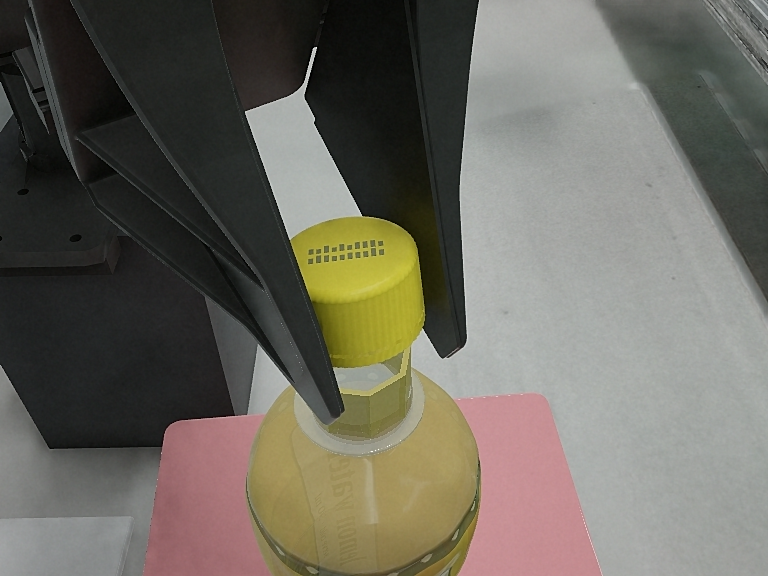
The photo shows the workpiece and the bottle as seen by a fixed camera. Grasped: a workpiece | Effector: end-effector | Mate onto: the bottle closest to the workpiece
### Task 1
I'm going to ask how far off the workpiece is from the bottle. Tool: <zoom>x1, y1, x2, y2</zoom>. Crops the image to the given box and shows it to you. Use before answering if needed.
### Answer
<zoom>240, 210, 490, 460</zoom>
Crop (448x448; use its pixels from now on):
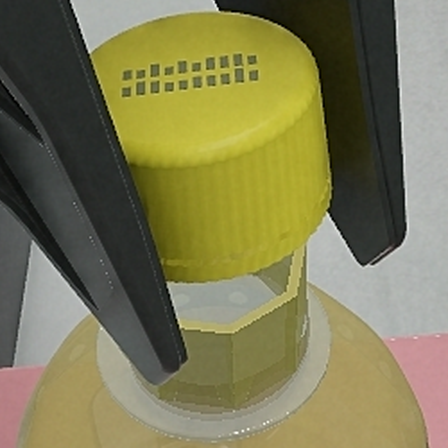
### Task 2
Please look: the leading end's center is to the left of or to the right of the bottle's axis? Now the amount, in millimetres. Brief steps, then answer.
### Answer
Leading end at (209, 198), bottle at (209, 255)
Gap along the axis ≈ 6.5 mm
Pushed straight on, it lands at (211, 232)
Its miss has a component of 3.8 px right
Scale that way ≈ 7.57 px/mm
Offset = 3.8 / 7.57 = 0.5 mm
=> right, 0.5 mm
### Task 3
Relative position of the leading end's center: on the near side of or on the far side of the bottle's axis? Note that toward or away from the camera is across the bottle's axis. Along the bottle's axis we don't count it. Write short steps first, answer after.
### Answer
Leading end at (209, 198), bottle at (209, 255)
Gap along the axis ≈ 6.5 mm
Pushed straight on, it lands at (211, 232)
Its miss has a component of 23.0 px to the far side
Scale that way ≈ 5.67 px/mm
Offset = 23.0 / 5.67 = 4.1 mm
=> far side
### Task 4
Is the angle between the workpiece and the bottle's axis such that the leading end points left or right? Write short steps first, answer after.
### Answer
Leading end at (209, 198)
10 mm back along its center line: (199, 137)
If it were straight, that would be at (206, 143)
The difference has a component of 7.1 px left
At about 8.01 px/mm, that's 7.1 / 8.01 = 0.9 mm
Its rear end leans asin(0.9 / 10) = 5° that way, so its leading end points right
=> right
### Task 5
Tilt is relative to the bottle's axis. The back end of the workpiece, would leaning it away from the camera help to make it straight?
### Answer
No
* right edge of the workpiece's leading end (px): (331, 182)
